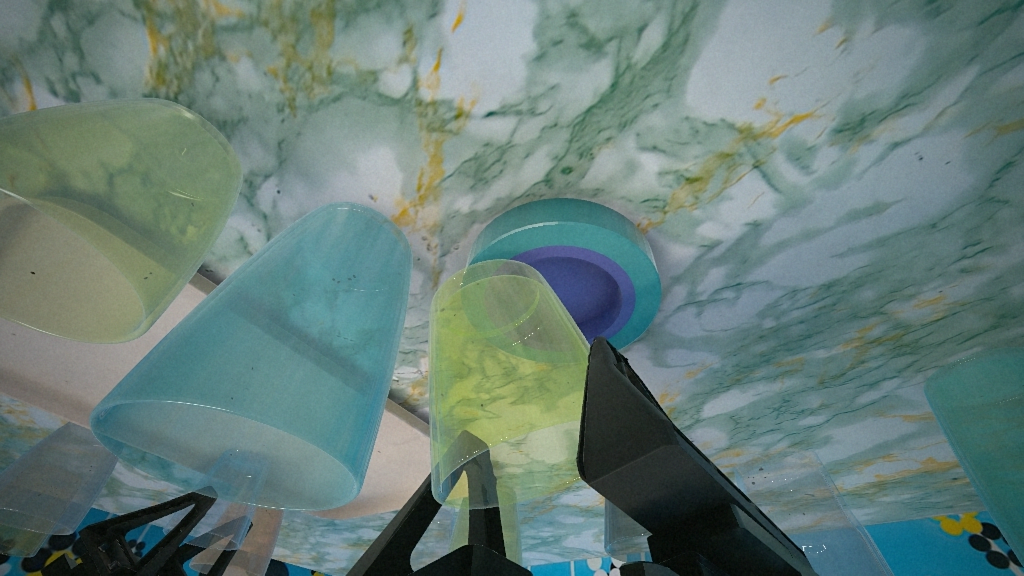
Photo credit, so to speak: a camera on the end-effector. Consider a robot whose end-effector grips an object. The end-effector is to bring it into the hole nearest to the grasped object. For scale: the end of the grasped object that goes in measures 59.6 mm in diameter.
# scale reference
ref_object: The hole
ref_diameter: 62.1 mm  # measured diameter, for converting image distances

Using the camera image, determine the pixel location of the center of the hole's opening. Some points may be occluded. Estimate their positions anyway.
[558, 305]
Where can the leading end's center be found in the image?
[488, 300]
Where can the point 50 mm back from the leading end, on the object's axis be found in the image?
[518, 394]
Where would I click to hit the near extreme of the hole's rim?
[566, 256]
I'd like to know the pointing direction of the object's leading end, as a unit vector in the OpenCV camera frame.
[-0.27, -0.72, 0.64]
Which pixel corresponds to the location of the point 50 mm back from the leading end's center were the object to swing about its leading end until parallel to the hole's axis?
[473, 392]
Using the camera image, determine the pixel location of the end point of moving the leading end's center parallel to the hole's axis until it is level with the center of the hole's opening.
[490, 286]
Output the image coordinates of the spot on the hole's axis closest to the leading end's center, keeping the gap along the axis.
[558, 318]
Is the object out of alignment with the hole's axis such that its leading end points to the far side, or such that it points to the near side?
Near side
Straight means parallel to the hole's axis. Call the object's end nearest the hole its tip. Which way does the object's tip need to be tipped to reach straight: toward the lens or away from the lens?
Away from the lens, by 5°.
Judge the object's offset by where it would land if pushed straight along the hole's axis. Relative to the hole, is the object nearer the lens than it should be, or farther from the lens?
Nearer
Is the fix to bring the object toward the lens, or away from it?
Away from the lens, 9 mm.
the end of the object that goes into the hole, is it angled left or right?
left
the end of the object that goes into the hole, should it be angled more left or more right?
right
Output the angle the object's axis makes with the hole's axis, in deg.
21°
